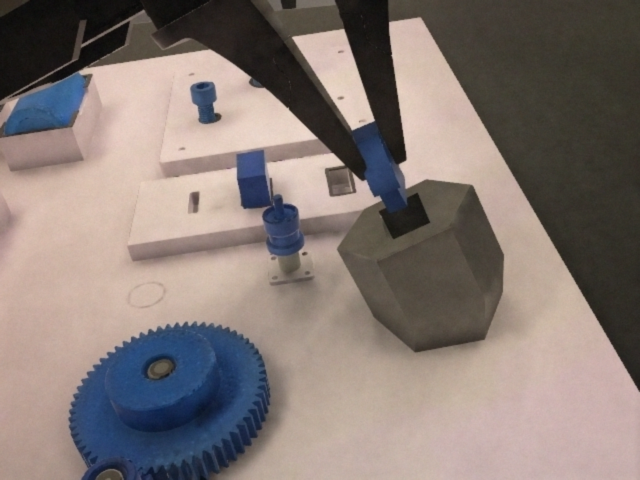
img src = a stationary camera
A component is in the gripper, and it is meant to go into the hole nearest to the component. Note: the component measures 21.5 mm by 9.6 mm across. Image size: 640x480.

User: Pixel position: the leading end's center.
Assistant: (397, 194)

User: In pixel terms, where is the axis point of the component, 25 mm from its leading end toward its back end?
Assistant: (366, 135)

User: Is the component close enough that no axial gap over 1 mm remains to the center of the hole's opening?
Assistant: No

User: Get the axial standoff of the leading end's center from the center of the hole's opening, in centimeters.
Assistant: 0.59 cm

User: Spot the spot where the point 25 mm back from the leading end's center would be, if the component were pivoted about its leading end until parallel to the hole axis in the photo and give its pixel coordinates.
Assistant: (365, 131)

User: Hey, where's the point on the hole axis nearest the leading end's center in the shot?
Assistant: (395, 202)

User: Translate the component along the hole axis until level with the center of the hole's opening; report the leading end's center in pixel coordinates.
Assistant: (404, 209)

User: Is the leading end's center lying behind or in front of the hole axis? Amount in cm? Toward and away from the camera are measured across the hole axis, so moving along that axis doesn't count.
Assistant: Behind, 0.53 cm

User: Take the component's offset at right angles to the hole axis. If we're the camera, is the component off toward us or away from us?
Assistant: away from us

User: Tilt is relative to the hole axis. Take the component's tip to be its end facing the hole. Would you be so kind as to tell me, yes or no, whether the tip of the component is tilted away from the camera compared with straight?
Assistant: Yes

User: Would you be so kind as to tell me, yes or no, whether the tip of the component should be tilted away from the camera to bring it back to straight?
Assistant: No

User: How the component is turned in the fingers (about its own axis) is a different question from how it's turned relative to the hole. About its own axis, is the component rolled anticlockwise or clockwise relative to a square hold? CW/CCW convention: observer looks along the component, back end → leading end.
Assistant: Clockwise

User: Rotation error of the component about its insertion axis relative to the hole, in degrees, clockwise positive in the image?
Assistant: +10

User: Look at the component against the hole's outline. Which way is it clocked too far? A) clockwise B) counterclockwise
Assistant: A

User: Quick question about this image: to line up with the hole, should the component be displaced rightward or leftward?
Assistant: It should be displaced leftward.
